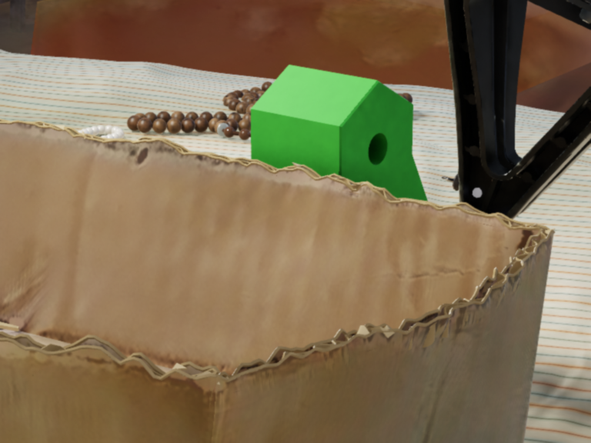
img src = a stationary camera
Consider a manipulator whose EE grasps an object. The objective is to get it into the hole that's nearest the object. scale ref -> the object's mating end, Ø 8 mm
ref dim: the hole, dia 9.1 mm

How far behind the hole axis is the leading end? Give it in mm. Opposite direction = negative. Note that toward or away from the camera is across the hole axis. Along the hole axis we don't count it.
-6.7

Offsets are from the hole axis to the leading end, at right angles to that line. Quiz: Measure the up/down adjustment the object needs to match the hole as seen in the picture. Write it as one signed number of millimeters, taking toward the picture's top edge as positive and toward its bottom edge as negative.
+4.0 mm

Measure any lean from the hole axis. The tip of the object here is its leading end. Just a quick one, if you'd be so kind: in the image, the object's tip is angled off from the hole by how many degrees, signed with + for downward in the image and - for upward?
-4°

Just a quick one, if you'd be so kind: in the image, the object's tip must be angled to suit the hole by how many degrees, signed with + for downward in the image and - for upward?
+4°
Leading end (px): [441, 177]
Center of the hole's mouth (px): [377, 149]
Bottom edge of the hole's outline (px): [374, 164]
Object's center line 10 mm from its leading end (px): [472, 186]
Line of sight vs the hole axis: 55 deg
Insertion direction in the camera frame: [-0.78, -0.19, 0.60]
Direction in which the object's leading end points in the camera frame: [-0.77, -0.26, 0.58]
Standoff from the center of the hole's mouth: 27.0 mm
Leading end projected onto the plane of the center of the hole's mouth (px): [361, 160]
